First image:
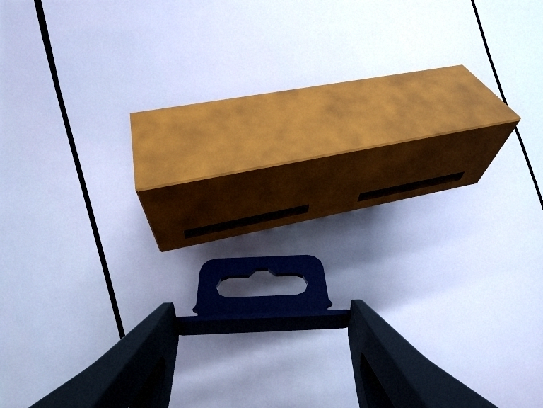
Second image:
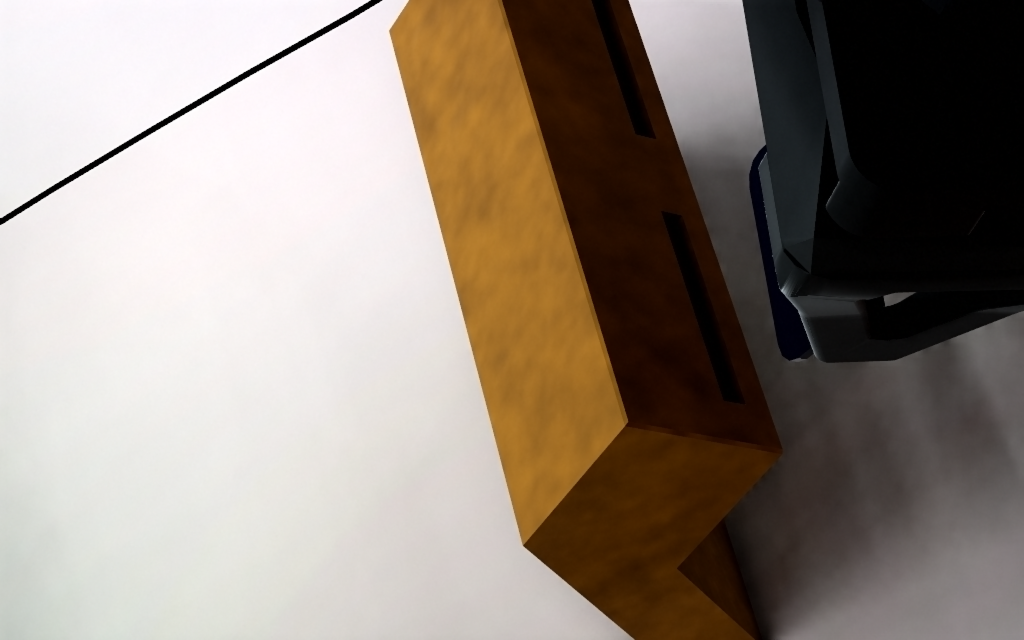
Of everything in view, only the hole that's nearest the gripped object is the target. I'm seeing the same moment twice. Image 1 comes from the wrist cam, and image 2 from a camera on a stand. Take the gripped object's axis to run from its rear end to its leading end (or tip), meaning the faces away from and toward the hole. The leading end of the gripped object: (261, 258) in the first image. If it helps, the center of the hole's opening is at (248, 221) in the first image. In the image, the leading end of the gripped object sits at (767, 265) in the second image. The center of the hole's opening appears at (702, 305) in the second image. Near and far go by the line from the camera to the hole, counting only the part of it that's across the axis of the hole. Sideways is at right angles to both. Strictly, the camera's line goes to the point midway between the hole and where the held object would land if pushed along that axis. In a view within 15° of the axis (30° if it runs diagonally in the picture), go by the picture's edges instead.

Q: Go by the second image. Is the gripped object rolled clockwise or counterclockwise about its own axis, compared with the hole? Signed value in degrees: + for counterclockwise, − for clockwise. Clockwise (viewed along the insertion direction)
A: 1

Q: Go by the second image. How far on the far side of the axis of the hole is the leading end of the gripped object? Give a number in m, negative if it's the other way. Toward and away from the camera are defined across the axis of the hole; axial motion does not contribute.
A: 0.0065

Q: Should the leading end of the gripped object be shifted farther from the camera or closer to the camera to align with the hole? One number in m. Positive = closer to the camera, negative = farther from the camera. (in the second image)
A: 0.0065

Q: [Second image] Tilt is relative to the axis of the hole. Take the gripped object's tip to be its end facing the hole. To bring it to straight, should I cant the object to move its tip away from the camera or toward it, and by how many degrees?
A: Tip toward the camera, 13°

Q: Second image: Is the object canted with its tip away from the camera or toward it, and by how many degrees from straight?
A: Tip away from the camera, 13°

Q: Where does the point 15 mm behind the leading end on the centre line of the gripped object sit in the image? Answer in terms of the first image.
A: (262, 297)

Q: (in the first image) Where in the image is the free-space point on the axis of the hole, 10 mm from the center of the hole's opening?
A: (255, 245)

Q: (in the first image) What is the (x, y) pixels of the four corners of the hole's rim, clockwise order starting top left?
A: (183, 230), (309, 204), (307, 212), (185, 238)

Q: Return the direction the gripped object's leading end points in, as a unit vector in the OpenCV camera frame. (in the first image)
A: [-0.04, -0.72, 0.69]

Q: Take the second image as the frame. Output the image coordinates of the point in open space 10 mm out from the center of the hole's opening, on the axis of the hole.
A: (732, 269)

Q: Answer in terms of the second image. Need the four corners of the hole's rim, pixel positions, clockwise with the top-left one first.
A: (661, 210), (682, 215), (745, 404), (723, 400)

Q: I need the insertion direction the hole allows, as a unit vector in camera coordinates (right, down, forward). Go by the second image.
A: [-0.48, 0.62, 0.61]

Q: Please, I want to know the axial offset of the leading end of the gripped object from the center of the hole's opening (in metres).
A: 0.0109

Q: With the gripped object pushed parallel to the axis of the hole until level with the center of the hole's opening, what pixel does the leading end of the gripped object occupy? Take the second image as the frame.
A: (734, 305)

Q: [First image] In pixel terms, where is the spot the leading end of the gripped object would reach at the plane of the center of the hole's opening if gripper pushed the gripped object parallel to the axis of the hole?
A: (253, 232)
